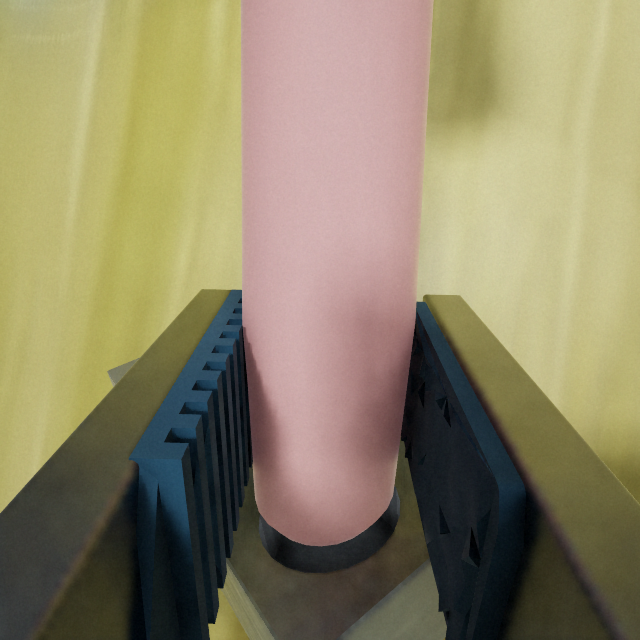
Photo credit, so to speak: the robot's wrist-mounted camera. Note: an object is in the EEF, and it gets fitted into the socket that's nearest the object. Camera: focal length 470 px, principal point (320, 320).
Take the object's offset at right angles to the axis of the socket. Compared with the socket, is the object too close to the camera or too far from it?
Too close

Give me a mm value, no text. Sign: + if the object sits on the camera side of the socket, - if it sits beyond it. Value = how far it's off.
1.8

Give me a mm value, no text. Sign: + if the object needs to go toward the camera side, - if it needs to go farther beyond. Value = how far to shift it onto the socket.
-1.8

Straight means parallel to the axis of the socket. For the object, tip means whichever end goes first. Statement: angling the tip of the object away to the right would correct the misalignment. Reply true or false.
true

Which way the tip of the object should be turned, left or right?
It should be turned to the right.
